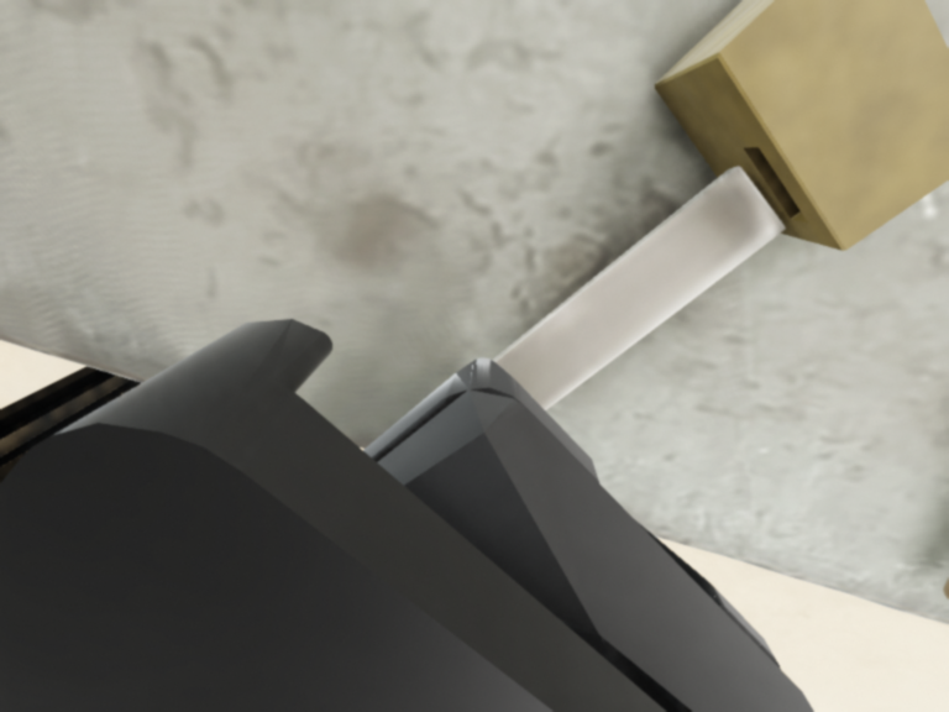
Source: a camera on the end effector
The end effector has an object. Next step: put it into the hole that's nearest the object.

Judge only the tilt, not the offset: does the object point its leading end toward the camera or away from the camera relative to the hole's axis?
Away
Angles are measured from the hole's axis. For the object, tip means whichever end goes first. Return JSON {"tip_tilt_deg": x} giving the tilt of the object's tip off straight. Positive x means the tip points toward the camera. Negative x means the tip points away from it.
{"tip_tilt_deg": -3.0}
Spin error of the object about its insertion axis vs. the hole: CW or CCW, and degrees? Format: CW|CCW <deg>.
CCW 8.2
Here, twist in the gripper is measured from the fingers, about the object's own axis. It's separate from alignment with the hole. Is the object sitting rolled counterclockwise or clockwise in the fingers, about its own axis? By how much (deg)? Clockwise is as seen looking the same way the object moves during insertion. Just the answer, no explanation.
Counterclockwise, 8.1°
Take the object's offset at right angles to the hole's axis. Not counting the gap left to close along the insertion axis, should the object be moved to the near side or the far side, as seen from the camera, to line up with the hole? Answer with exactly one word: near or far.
near
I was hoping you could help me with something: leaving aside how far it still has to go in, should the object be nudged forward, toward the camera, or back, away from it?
forward
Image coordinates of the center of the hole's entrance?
(775, 185)
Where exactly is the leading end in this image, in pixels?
(759, 196)
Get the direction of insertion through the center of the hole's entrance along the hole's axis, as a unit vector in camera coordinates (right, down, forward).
[0.72, -0.61, -0.33]
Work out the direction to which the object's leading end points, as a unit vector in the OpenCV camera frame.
[0.73, -0.62, -0.28]
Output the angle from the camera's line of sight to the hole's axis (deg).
71.7°
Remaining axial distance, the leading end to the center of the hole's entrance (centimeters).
0.13 cm
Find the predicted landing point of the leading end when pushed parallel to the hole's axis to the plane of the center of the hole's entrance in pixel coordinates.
(764, 192)
